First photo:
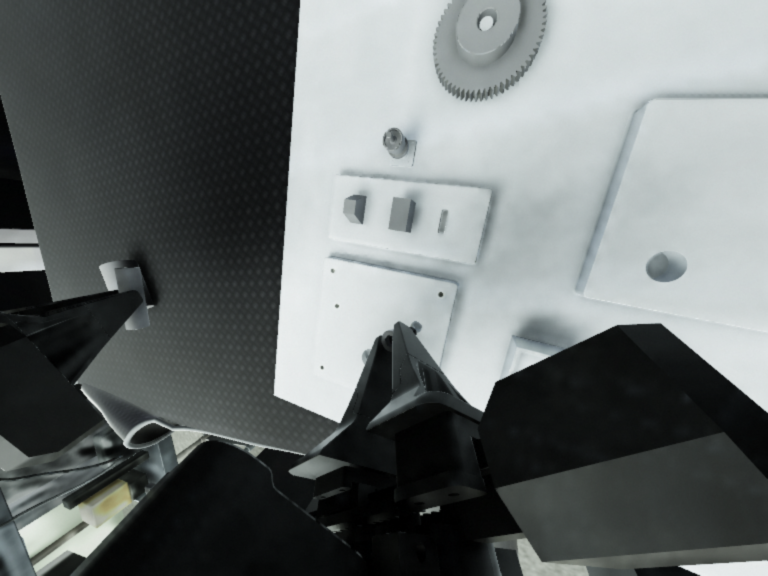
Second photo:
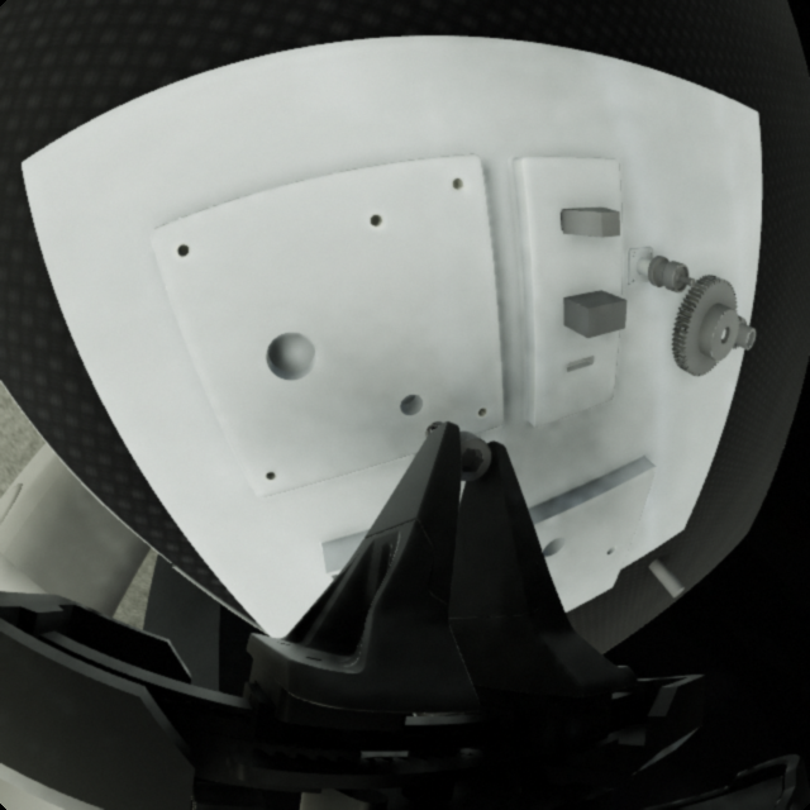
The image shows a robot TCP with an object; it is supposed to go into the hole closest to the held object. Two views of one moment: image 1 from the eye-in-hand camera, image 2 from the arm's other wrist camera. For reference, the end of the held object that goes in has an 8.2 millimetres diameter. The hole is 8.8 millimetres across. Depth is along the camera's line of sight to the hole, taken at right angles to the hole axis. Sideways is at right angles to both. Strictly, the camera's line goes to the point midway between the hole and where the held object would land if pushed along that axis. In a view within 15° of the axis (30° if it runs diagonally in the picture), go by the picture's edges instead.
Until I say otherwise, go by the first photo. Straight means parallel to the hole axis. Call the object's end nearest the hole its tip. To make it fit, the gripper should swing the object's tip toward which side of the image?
Left

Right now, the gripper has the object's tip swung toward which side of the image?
Right

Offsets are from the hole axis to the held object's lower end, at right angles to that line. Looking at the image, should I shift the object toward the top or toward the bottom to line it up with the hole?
Shift it toward the bottom of the image.

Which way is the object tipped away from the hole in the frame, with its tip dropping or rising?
dropping

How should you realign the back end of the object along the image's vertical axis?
Tilt it down
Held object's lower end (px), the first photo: [411, 332]
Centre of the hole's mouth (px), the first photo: [416, 327]
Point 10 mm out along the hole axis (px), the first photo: [413, 331]
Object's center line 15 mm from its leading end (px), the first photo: [400, 336]
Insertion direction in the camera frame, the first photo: [0.33, -0.16, 0.93]
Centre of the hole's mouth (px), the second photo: [411, 405]
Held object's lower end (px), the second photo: [436, 432]
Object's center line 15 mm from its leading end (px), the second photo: [453, 446]
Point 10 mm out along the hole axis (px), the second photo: [419, 418]
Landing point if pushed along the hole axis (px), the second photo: [418, 404]
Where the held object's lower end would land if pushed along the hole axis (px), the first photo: [417, 323]

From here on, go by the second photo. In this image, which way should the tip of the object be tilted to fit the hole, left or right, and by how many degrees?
Right, 8 degrees

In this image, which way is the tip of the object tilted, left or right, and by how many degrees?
Left, 8 degrees
